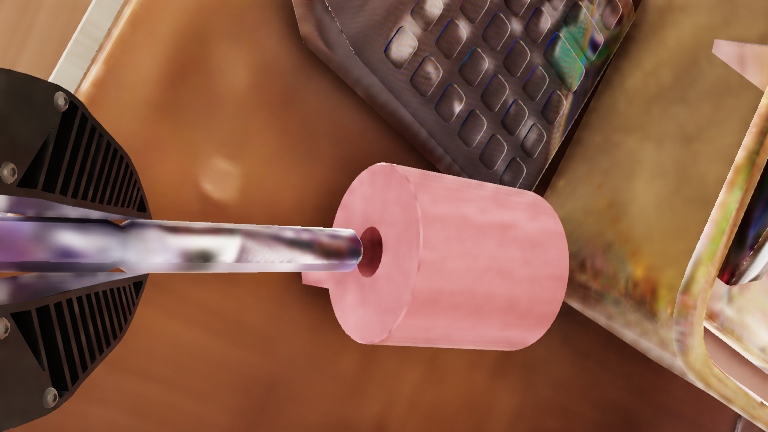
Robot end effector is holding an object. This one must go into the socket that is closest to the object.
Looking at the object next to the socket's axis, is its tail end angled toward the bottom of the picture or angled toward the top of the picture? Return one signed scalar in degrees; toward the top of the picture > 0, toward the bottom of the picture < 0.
-5
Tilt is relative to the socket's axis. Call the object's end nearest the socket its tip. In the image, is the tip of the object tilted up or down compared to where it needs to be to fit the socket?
up
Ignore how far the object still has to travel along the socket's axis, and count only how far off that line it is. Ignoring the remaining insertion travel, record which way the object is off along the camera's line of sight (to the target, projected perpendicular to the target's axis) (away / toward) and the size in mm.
Away, 3.8 mm
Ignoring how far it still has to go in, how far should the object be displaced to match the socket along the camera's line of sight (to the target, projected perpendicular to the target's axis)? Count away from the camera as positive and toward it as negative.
-3.8 mm
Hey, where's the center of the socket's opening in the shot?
[369, 252]
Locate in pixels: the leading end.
[356, 250]
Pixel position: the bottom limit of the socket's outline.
[366, 277]
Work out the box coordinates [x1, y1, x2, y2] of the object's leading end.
[347, 232, 365, 268]
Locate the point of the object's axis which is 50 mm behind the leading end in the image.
[197, 247]
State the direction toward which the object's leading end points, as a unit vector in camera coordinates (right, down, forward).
[0.84, 0.04, 0.53]
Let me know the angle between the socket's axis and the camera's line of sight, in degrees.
60°
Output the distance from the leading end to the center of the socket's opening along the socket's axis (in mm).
2.5 mm
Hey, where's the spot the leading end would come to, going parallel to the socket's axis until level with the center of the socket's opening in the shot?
[363, 251]
